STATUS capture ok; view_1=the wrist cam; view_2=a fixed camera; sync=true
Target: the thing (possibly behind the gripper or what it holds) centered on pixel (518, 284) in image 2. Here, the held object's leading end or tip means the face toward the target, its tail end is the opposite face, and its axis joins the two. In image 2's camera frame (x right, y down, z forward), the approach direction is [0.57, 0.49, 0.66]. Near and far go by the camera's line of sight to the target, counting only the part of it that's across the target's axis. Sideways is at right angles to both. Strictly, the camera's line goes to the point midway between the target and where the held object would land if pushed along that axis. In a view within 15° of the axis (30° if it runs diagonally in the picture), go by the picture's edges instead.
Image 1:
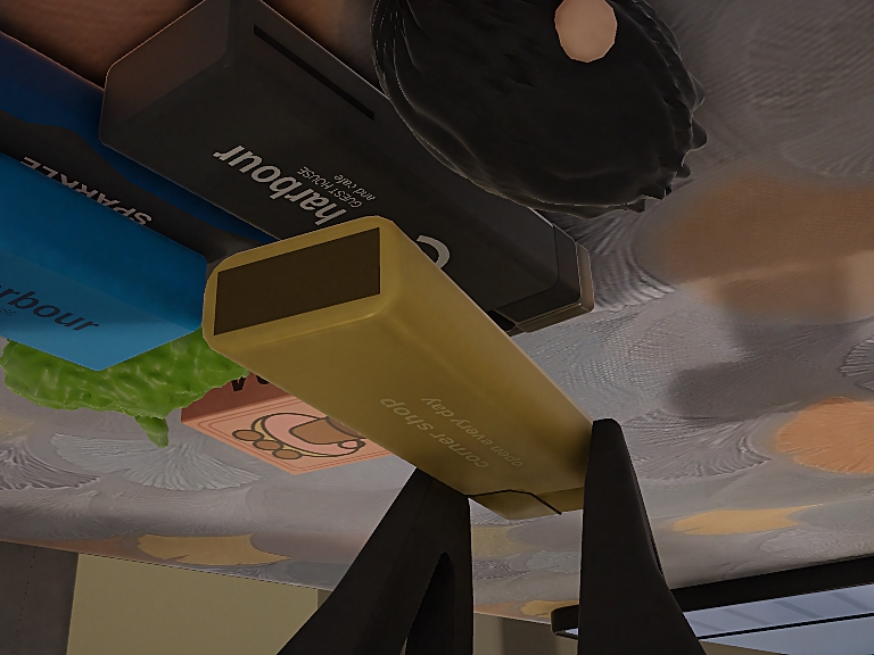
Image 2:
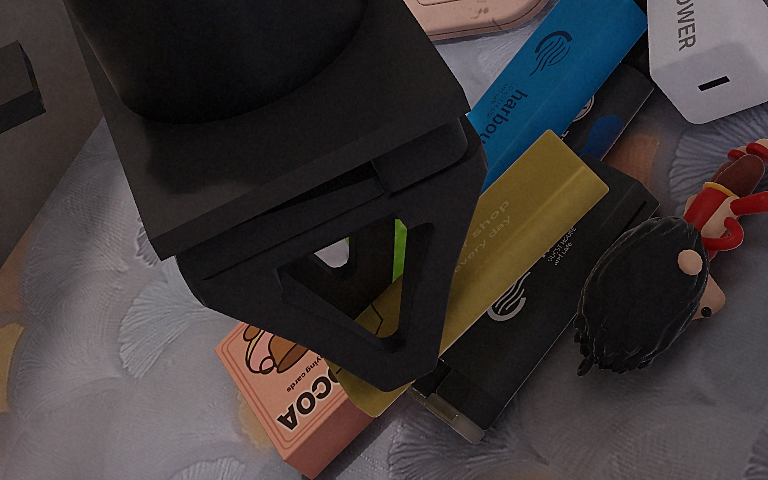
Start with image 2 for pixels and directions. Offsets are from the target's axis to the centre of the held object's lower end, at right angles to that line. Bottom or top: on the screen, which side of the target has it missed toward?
bottom
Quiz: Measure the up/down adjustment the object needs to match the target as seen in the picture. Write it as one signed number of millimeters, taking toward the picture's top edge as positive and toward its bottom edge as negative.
+7 mm
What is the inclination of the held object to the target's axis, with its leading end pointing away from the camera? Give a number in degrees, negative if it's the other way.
-1
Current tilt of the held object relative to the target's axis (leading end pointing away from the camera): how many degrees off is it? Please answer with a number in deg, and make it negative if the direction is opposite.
-1
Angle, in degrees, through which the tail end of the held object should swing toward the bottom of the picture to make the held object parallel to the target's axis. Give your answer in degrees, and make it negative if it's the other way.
-1
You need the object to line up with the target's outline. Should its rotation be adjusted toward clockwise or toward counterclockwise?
It should be adjusted toward counterclockwise.
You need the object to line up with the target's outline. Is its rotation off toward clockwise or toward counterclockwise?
It's off toward clockwise.
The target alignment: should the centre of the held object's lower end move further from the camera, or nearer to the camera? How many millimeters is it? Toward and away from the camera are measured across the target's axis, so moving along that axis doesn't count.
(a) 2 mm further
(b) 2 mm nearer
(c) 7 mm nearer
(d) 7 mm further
d
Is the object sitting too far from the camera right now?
No
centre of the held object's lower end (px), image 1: (457, 364)
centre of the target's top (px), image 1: (385, 242)
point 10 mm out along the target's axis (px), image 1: (385, 305)
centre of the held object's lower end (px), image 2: (475, 284)
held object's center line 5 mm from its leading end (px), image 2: (464, 275)
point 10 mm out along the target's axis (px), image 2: (498, 265)
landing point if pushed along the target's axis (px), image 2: (512, 318)
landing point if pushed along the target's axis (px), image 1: (451, 250)
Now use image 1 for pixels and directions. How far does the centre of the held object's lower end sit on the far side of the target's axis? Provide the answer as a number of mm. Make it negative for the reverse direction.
+3
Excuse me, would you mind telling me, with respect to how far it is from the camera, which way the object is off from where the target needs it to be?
Too far from the camera
